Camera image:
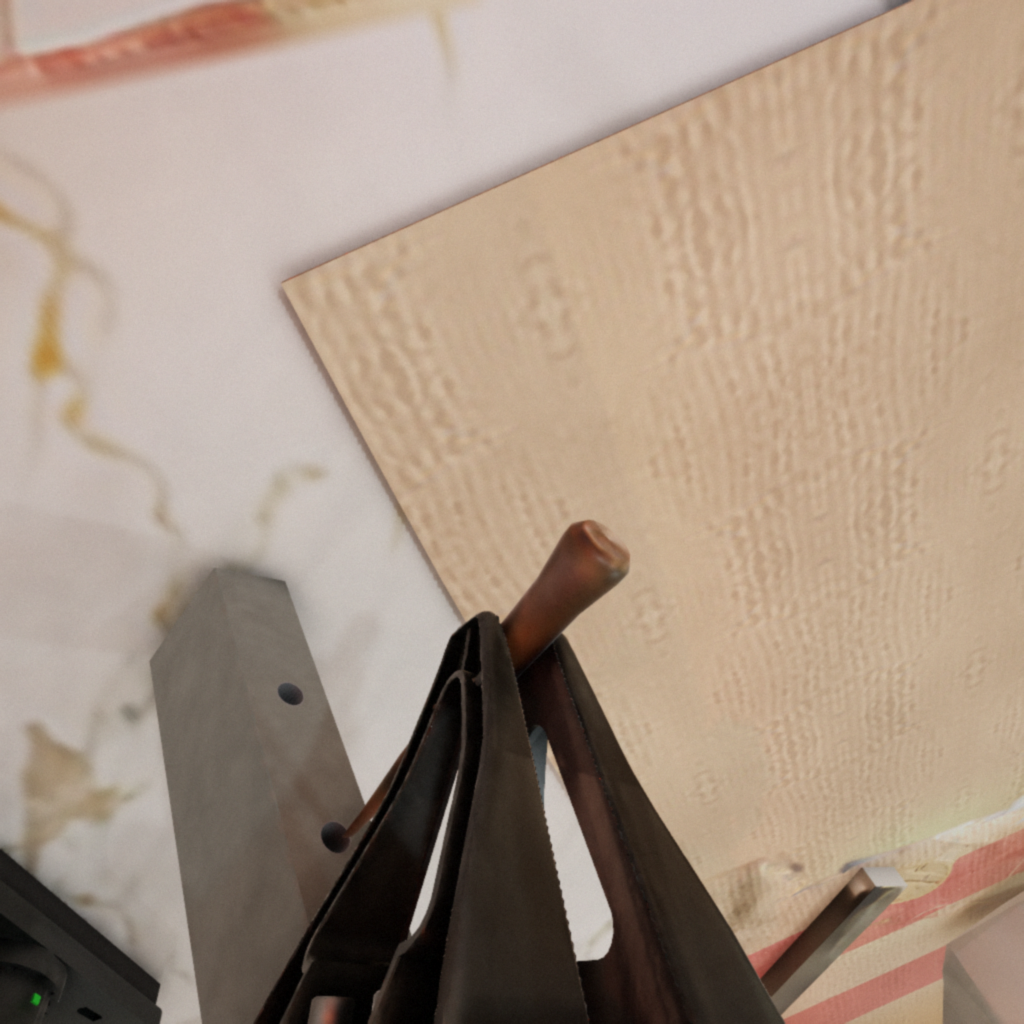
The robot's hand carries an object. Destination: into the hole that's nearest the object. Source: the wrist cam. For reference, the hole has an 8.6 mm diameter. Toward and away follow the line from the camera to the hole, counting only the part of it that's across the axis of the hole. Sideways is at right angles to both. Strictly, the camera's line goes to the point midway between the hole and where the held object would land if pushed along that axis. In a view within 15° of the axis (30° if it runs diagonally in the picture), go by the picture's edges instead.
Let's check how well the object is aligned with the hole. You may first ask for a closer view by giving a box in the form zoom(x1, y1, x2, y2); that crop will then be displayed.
zoom(310, 760, 420, 870)
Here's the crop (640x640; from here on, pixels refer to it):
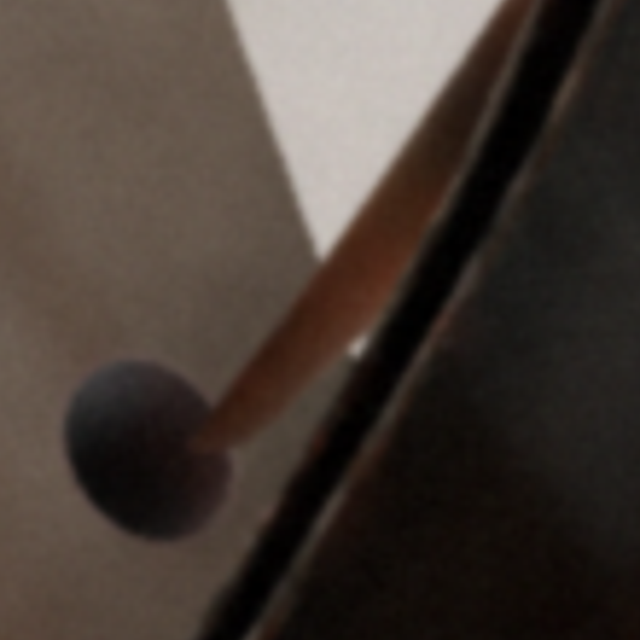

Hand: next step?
Tilt the object's rear end 8.9° to the far side, pivoting on its leading end. Move the object 2.2 mm left. Then guide it straight in.
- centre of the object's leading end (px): (220, 444)
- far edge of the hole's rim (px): (201, 393)
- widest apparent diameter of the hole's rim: 191 px
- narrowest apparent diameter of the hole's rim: 153 px
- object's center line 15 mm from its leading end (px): (374, 269)
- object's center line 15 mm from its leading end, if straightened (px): (407, 241)
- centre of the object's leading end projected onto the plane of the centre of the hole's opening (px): (180, 488)
